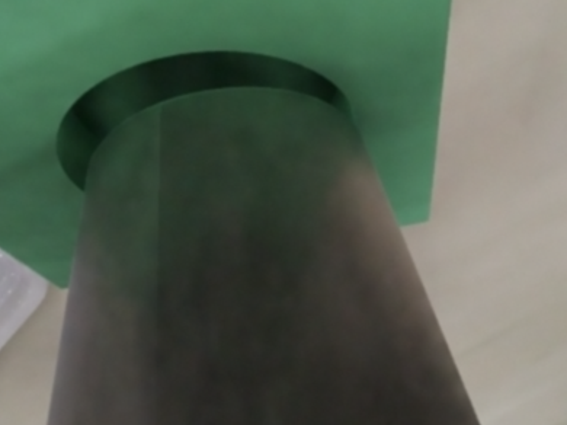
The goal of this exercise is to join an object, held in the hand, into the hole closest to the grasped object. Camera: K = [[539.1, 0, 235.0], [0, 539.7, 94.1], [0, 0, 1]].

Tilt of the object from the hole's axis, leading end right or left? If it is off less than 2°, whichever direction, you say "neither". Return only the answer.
neither
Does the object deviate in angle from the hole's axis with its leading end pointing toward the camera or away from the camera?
toward
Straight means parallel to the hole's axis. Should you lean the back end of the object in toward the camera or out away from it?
toward
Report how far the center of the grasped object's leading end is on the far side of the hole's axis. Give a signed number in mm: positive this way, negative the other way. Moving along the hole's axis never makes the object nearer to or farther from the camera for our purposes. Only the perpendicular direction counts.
0
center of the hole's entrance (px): (210, 153)
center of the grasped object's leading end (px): (227, 163)
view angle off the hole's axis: 57°
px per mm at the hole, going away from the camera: 2.4
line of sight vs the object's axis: 61°
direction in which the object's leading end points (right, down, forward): [-0.11, -0.80, 0.59]
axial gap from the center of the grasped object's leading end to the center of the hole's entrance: 3 mm
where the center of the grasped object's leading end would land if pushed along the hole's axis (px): (226, 152)
